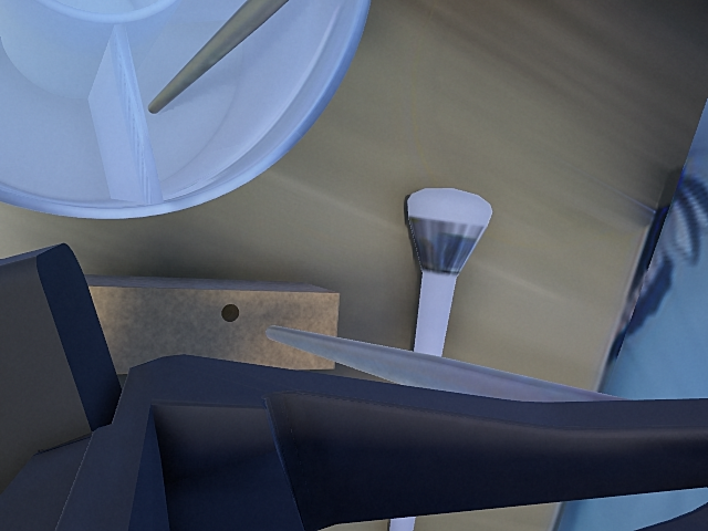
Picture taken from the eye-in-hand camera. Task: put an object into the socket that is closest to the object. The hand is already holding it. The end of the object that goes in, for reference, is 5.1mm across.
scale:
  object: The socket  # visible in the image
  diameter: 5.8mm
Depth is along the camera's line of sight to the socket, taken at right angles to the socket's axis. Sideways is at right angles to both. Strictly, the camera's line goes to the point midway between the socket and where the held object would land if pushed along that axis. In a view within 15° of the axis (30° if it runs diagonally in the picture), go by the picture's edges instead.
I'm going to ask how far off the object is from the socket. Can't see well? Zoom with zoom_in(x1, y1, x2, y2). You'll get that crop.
zoom_in(190, 250, 310, 370)
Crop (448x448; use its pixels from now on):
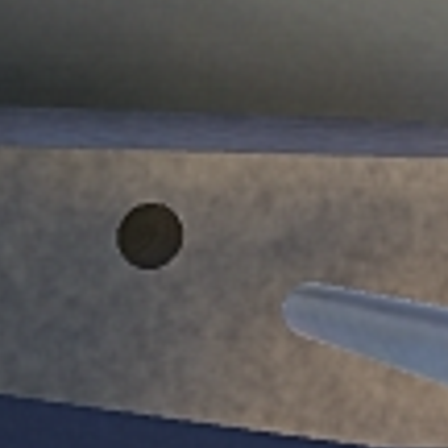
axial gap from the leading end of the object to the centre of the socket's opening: 33 mm
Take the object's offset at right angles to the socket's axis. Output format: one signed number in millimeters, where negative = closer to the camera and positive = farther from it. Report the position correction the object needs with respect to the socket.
-3
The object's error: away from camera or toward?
Away from the camera.
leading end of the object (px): (299, 306)
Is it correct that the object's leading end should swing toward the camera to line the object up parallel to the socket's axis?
no
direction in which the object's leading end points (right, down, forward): [-0.54, -0.03, 0.84]
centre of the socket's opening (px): (150, 236)
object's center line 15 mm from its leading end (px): (391, 331)
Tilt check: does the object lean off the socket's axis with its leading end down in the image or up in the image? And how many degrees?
6° down
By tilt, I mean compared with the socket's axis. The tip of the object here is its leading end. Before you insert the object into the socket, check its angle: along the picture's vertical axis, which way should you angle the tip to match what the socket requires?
Up
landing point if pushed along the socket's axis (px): (183, 244)
